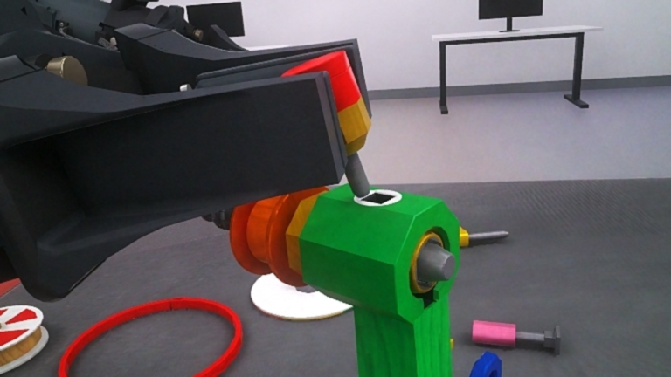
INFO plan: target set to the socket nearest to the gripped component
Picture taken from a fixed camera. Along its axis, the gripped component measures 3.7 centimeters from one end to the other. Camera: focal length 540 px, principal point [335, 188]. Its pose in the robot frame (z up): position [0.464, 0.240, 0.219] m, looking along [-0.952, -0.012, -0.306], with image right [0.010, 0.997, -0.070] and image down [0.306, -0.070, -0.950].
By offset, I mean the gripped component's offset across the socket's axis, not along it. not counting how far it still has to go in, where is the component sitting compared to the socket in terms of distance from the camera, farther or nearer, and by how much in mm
nearer, 2 mm
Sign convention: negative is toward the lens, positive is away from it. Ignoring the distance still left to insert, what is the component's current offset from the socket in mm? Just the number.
-2
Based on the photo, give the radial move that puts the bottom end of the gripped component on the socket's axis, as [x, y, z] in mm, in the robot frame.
[-2.0, 3.9, 0.0]
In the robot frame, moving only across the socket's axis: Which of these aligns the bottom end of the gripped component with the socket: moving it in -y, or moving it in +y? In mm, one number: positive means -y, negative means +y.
-4
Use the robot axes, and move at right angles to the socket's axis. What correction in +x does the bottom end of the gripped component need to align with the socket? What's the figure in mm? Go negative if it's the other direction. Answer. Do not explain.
-2
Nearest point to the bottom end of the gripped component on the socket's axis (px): [377, 192]
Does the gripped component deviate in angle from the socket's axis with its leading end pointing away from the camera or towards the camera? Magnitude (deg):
Away, 3°
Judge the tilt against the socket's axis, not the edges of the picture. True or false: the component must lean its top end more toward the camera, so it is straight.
False
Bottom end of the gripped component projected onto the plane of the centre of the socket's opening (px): [363, 201]
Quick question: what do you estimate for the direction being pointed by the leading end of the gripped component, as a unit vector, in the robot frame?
[-0.03, 0.29, -0.96]
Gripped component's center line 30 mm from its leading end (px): [322, 90]
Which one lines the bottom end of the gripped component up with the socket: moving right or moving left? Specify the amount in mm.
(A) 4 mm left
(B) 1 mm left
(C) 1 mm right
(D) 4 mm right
D
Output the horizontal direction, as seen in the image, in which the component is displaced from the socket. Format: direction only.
left
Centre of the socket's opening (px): [377, 197]
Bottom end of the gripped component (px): [363, 195]
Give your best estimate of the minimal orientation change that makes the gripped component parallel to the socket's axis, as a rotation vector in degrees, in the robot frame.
[-17, -2, 0]
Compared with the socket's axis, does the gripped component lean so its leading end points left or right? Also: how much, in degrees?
Right, 17°
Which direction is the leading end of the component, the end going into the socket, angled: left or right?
right
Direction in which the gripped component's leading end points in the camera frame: [0.36, 0.88, 0.32]
